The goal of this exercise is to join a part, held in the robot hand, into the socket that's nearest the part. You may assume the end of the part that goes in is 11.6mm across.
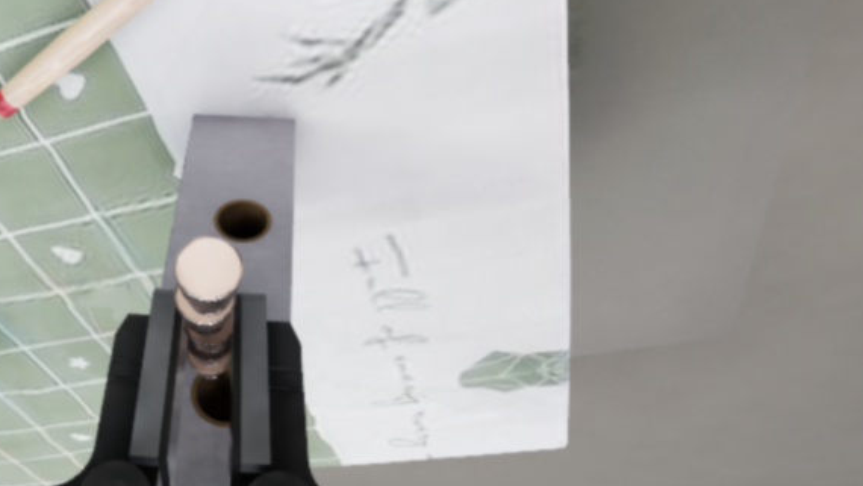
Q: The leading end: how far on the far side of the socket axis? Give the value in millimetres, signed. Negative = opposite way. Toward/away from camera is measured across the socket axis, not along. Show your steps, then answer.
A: Leading end at (210, 364), socket at (226, 393)
Gap along the axis ≈ 8.6 mm
Pushed straight in, it lands at (210, 380)
Its miss has a component of 13.0 px farther from the camera
Scale that way ≈ 3.28 px/mm
Offset = 13.0 / 3.28 = 4.0 mm
=> 4.0
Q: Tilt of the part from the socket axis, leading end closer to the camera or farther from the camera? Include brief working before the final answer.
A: If it were straight, the part would be seen about 30° from end-on
It's seen about 12° from end-on
Its tail end leans 30 - 12 = 18° closer to the camera, so its leading end points farther from the camera
=> Farther
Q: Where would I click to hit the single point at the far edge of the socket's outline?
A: (225, 365)
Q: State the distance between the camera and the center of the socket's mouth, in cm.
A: 19.6 cm
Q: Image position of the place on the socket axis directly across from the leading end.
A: (226, 377)
